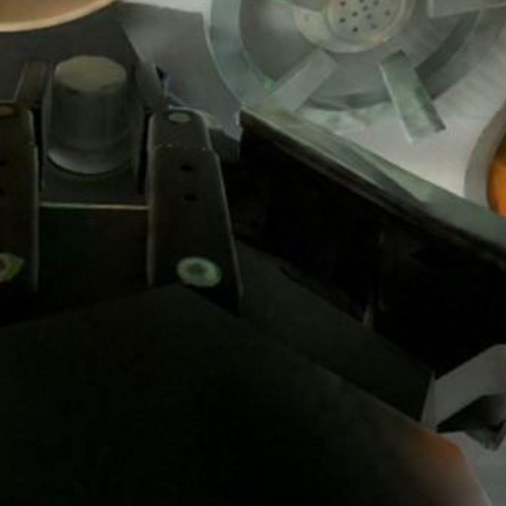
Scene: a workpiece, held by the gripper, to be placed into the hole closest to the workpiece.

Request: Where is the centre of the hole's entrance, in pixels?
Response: (89, 142)

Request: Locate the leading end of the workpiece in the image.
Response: (89, 145)

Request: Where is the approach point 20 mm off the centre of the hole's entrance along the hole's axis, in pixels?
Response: (85, 84)

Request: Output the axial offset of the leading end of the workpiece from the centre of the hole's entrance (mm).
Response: 2 mm

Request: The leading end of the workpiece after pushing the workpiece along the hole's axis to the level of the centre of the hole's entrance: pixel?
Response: (89, 152)

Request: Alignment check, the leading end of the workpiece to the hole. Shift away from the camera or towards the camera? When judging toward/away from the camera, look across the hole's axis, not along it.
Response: away

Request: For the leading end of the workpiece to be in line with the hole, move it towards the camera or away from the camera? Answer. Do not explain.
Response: away

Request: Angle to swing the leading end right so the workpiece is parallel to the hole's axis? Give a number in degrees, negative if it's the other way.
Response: 3

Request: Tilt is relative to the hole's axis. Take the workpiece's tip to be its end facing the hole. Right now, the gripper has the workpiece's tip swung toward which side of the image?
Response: Left

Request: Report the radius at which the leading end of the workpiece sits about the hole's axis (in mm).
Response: 5 mm
